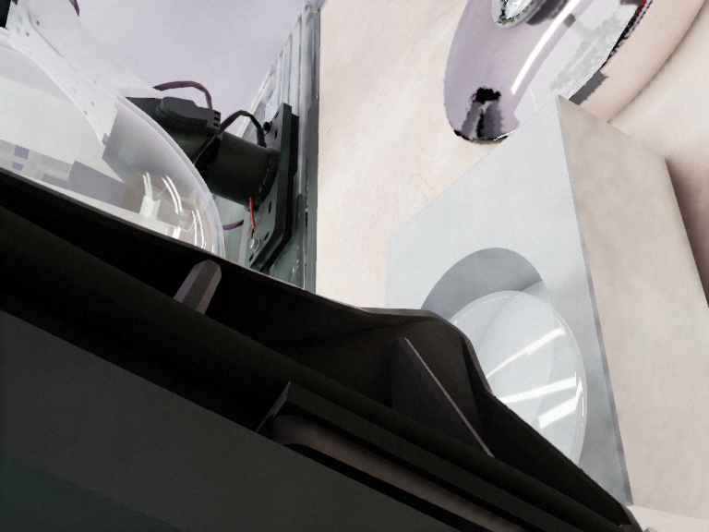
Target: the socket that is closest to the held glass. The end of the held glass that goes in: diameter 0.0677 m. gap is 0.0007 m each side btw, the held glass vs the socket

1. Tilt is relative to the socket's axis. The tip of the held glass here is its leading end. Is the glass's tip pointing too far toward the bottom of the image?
Yes
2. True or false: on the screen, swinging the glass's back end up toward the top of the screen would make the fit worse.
True
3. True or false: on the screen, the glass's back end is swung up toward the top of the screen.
True
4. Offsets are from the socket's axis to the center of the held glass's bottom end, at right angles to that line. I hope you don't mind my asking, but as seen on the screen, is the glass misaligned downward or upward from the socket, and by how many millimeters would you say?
Downward, 15.9 mm
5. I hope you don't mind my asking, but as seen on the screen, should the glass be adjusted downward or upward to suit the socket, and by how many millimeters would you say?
Upward, 15.9 mm
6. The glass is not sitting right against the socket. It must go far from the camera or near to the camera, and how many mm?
Far from the camera, by 26.5 mm.
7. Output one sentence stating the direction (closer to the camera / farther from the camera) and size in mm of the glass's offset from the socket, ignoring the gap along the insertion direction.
The glass is 26.5 mm closer to the camera.
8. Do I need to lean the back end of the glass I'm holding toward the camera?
Yes.
